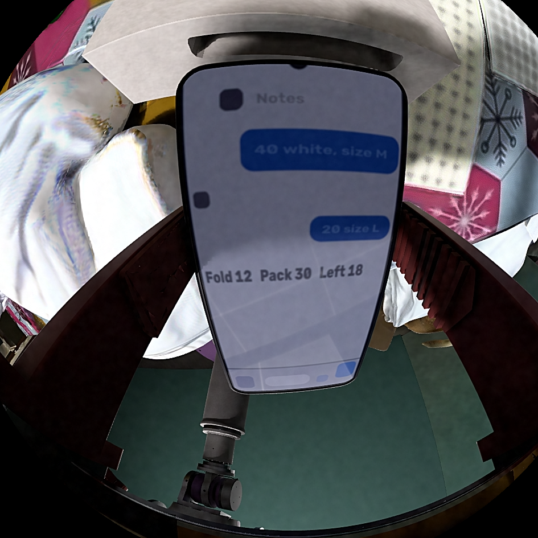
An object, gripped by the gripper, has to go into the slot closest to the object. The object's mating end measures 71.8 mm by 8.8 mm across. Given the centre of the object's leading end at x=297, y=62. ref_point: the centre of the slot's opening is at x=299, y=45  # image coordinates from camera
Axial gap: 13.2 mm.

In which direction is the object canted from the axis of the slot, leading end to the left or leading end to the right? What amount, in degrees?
0°

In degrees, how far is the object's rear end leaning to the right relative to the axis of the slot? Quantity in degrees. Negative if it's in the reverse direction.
0

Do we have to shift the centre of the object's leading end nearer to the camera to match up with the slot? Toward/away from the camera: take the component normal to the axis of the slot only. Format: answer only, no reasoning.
no

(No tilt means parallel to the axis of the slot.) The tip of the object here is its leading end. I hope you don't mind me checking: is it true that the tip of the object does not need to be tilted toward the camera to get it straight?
Yes

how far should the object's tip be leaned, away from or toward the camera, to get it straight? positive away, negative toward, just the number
+19°
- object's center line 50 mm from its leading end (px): x=297, y=218
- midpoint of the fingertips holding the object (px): x=296, y=230
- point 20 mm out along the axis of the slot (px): x=299, y=87
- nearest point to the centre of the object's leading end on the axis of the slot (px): x=299, y=71
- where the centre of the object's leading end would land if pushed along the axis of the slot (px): x=297, y=35
